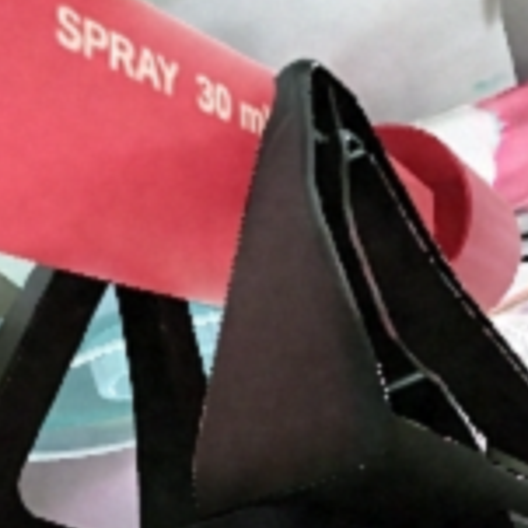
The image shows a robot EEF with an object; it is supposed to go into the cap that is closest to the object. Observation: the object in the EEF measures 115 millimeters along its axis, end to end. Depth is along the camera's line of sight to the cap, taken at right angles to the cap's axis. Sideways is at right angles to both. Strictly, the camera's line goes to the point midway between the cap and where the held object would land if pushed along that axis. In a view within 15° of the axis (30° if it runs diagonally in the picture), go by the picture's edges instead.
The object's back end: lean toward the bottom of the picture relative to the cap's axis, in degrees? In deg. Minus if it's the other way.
5
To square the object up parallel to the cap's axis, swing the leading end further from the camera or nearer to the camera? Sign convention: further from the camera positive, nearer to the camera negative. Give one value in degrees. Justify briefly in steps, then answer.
If it were straight, the object would be seen about 26° from end-on
It's seen about 32° from end-on
Its back end leans 32 - 26 = 6° further from the camera, so its leading end points nearer to the camera
Answer: 6
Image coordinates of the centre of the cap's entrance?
(381, 213)
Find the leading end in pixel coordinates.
(366, 233)
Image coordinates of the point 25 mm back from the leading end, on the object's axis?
(285, 205)
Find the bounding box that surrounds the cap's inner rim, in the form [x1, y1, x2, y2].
[300, 128, 466, 301]
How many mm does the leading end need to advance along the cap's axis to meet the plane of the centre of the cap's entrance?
3.0 mm
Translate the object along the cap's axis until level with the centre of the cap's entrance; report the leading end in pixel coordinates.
(373, 236)
